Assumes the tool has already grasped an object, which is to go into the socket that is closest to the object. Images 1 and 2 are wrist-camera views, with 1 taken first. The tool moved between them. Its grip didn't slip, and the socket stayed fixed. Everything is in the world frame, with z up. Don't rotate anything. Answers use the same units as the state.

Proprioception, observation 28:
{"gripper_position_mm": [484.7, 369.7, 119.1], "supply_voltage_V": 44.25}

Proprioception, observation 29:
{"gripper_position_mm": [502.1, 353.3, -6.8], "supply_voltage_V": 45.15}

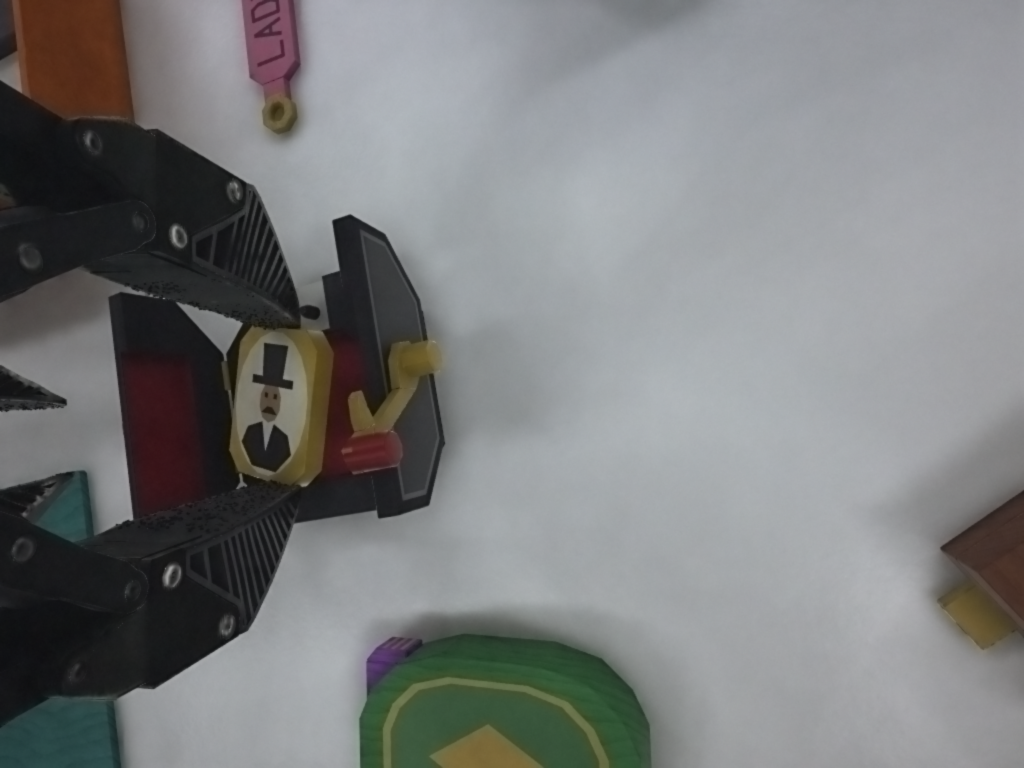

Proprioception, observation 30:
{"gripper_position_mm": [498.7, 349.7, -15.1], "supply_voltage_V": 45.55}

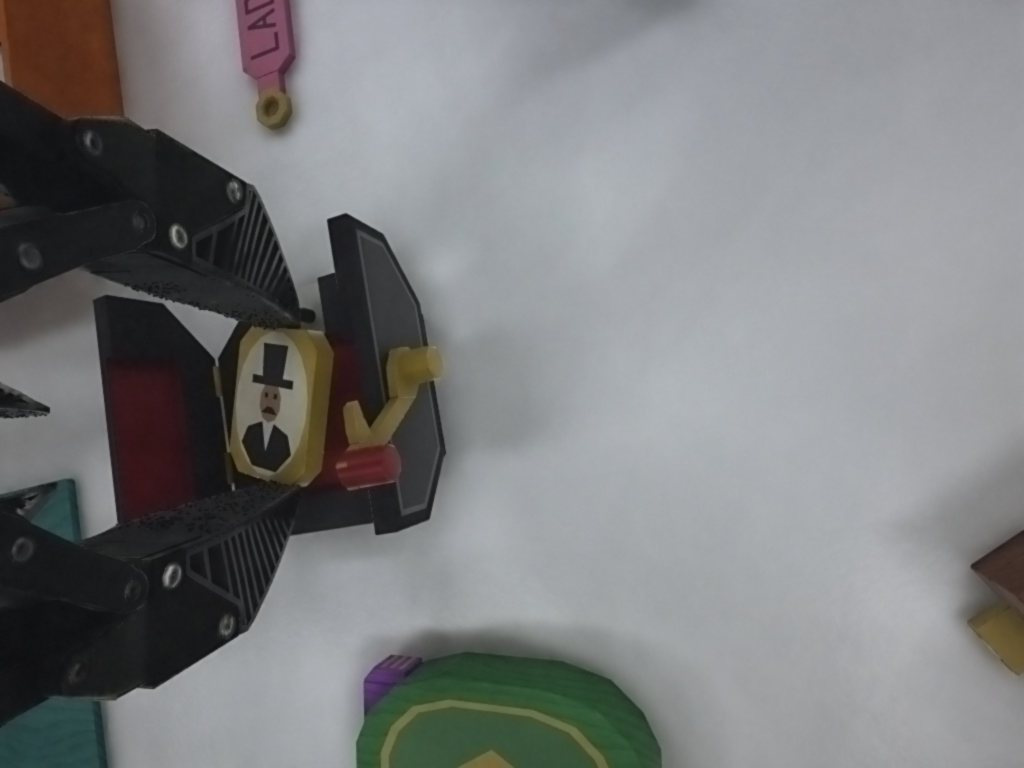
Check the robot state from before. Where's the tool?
[498.7, 349.7, -15.1]

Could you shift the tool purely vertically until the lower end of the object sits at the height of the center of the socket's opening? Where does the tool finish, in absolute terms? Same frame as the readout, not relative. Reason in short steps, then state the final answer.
Now at [498.7, 349.7, -15.1]
Move by [0.0, 0.0, -10.6]
x: 498.7 + 0.0 = 498.7
y: 349.7 + 0.0 = 349.7
z: -15.1 - 10.6 = -25.7
=> [498.7, 349.7, -25.7]
